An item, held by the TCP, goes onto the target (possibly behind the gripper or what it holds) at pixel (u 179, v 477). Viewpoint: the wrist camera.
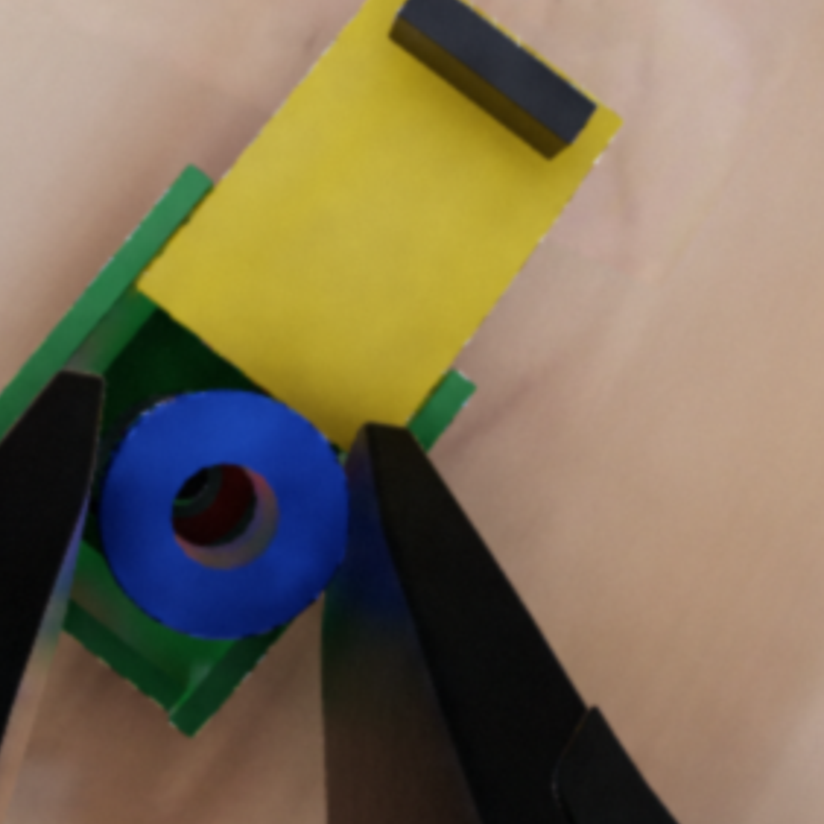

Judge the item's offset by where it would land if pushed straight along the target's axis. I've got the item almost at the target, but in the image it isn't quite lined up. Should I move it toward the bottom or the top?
top
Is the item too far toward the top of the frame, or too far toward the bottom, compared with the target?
Too far toward the bottom
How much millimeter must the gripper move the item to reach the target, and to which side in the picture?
3.4 mm to the left
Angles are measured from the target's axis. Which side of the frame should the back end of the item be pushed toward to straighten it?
Left
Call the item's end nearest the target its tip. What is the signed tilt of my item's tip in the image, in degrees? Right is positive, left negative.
-6°
